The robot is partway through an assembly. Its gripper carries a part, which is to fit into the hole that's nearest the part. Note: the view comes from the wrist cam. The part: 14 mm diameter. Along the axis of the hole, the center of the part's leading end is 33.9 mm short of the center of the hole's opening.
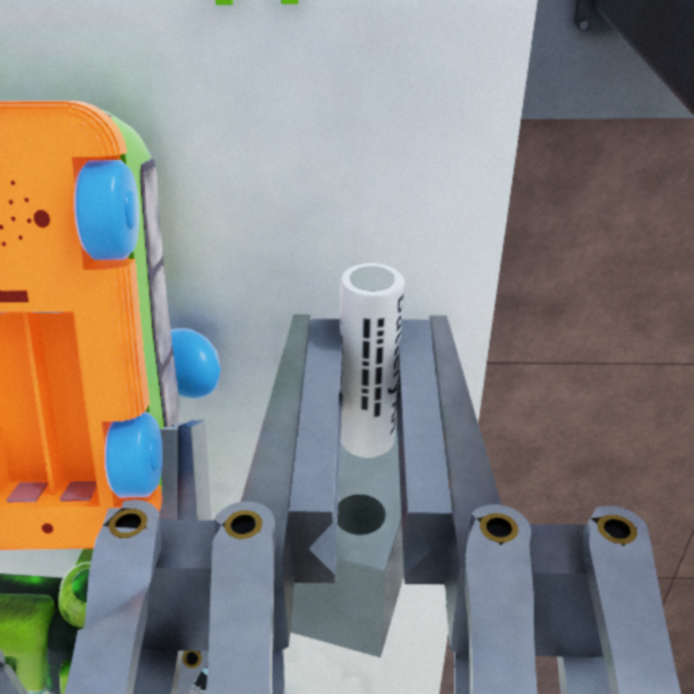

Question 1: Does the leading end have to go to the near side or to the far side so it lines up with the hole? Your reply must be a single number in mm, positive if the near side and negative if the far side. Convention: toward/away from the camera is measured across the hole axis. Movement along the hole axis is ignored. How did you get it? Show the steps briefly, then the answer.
Leading end at (367, 442), hole at (359, 514)
Gap along the axis ≈ 33.9 mm
Pushed straight in, it lands at (365, 527)
Its miss has a component of 13.2 px to the near side
Scale that way ≈ 2.75 px/mm
Offset = 13.2 / 2.75 = 4.8 mm
Answer: -4.8
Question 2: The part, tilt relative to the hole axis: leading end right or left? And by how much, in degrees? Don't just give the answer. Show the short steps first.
Leading end at (367, 442)
50 mm back along its center line: (372, 278)
If it were straight, that would be at (371, 279)
The difference has a component of 1.0 px right
At about 4.58 px/mm, that's 1.0 / 4.58 = 0.2 mm
Its rear end leans asin(0.2 / 50) = 0° that way
Answer: 0°
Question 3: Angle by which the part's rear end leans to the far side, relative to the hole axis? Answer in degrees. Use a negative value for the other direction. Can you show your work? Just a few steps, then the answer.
Leading end at (367, 442)
50 mm back along its center line: (372, 278)
If it were straight, that would be at (371, 279)
The difference has a component of 0.9 px to the far side
At about 2.48 px/mm, that's 0.9 / 2.48 = 0.4 mm
Its rear end leans asin(0.4 / 50) = 0° that way
Answer: 0
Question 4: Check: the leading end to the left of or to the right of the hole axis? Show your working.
Leading end at (367, 442), hole at (359, 514)
Gap along the axis ≈ 33.9 mm
Pushed straight in, it lands at (365, 527)
Its miss has a component of 5.6 px right
Scale that way ≈ 3.47 px/mm
Offset = 5.6 / 3.47 = 1.6 mm
Answer: Right
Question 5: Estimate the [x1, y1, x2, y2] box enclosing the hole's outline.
[333, 494, 385, 535]
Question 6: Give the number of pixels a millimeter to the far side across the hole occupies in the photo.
2.7
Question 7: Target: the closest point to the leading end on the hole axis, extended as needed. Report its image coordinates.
(361, 429)
